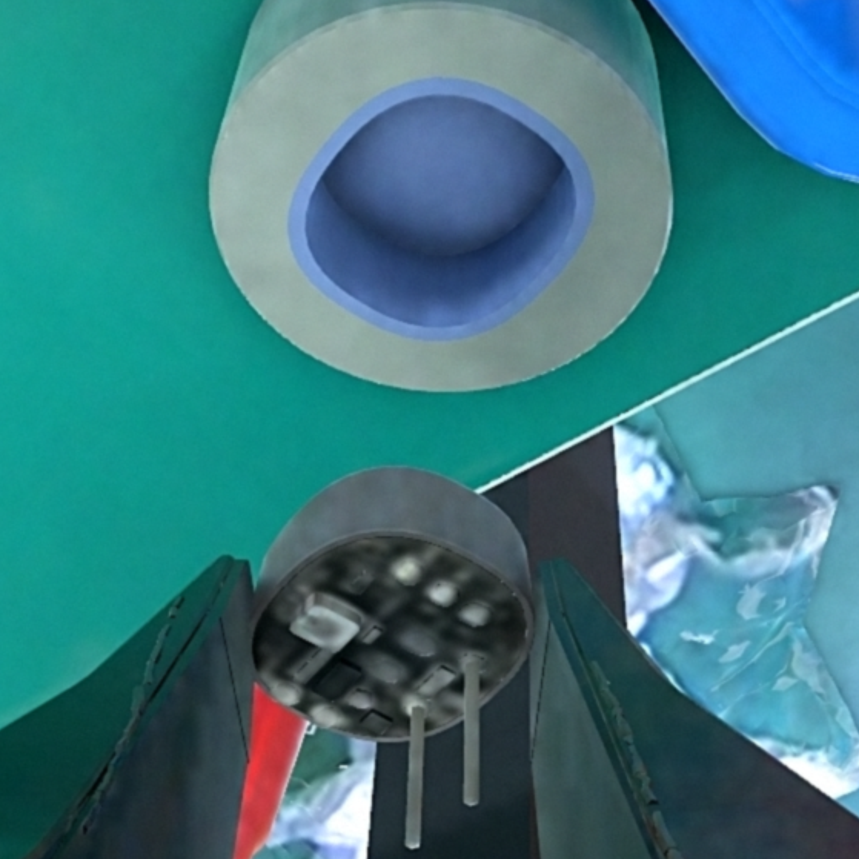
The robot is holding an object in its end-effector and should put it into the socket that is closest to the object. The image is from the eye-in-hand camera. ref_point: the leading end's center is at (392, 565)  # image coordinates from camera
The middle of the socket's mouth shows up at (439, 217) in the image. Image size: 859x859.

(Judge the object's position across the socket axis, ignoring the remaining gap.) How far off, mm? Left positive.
1.8 mm
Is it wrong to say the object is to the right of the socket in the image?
Yes
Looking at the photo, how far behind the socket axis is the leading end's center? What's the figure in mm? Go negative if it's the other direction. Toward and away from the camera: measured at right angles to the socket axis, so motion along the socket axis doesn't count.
19.2
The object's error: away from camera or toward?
Away from the camera.
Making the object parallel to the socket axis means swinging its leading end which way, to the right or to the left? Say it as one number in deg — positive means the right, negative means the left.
1
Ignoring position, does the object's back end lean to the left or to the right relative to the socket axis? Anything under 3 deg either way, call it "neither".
neither
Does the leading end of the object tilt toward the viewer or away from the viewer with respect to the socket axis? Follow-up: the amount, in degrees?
away, 3 deg
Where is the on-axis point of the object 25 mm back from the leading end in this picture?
(379, 768)
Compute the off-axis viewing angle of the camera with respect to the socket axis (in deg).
34 deg
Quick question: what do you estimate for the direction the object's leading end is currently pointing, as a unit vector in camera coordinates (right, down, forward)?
[0.04, -0.58, 0.81]
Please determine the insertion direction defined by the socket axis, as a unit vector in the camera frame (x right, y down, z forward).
[0.06, -0.62, 0.78]
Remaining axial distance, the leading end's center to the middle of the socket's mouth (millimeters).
33.1 mm
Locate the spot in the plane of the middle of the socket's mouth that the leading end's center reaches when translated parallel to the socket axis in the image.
(411, 355)
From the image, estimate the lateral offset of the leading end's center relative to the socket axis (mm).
19.2 mm
